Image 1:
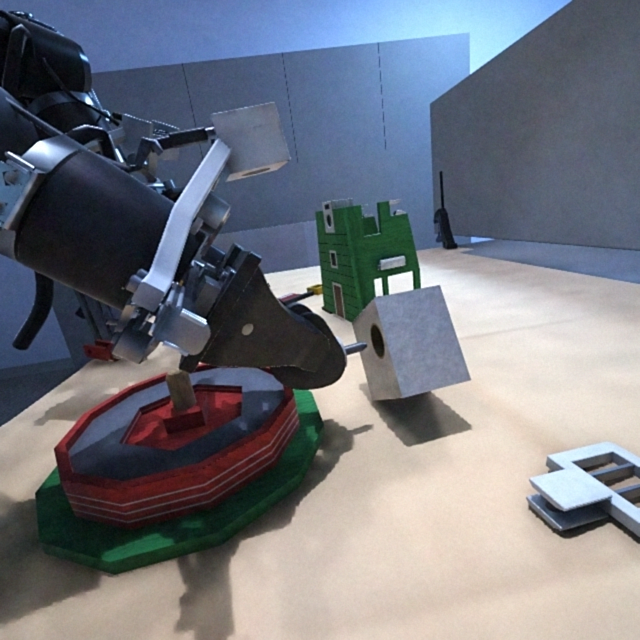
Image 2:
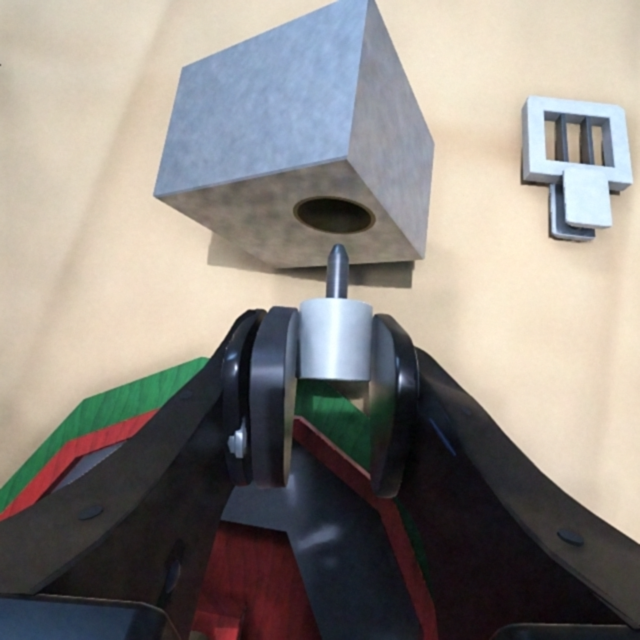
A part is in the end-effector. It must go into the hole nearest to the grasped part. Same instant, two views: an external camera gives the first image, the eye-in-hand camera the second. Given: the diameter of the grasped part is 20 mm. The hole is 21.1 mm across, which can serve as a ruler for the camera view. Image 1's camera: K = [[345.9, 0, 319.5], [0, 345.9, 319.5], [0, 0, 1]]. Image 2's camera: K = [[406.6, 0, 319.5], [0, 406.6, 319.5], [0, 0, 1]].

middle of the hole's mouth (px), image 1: (377, 341)
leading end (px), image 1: (366, 344)
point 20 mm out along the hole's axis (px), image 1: (347, 347)
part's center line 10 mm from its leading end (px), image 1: (352, 349)
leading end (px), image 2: (338, 244)
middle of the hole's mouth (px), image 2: (334, 217)
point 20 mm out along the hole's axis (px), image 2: (325, 284)
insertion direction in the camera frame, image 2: [0.13, -0.97, 0.19]
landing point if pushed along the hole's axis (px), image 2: (342, 217)
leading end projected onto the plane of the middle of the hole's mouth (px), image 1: (378, 342)

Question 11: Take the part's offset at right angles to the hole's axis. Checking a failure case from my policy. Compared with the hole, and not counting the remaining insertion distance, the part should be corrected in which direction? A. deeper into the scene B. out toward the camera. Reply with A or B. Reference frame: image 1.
A

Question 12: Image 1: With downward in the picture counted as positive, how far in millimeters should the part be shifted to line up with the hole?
-0.9 mm

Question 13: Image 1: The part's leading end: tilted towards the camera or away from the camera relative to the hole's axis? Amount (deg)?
3° away
